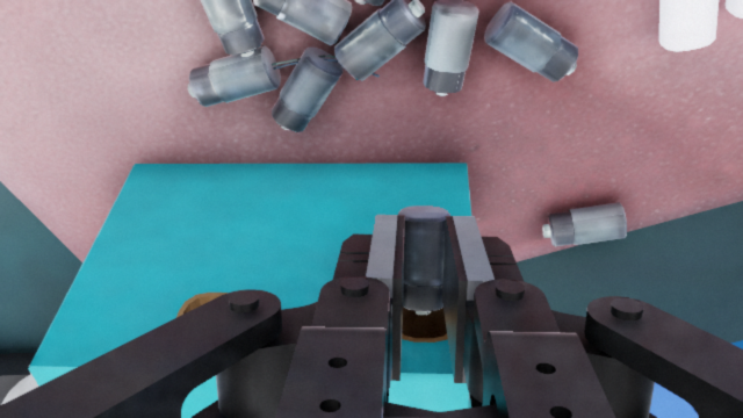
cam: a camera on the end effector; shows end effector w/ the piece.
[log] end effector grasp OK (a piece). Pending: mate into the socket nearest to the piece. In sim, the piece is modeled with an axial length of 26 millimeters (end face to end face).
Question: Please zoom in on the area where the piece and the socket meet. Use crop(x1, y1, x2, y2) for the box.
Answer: crop(320, 170, 520, 370)
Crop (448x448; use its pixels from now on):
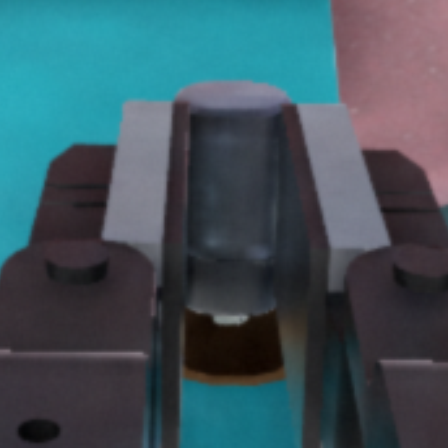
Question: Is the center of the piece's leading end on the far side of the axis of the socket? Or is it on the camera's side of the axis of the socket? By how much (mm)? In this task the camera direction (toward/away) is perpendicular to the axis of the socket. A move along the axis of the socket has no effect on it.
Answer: camera's side, 0.3 mm
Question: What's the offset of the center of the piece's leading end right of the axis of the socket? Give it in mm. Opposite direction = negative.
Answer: -0.4
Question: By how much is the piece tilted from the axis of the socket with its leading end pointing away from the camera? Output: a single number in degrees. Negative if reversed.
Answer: -22.1
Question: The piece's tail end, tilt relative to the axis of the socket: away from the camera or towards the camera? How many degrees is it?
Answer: away, 22.1°
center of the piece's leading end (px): (228, 318)
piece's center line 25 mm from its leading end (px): (232, 107)
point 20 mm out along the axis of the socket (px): (233, 206)
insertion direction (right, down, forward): [0.04, 0.75, 0.66]
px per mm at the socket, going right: 9.0
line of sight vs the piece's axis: 62.1°
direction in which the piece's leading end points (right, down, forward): [0.01, 0.94, 0.33]
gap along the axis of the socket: 2.5 mm
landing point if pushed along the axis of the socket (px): (228, 332)
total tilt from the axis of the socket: 22.1°
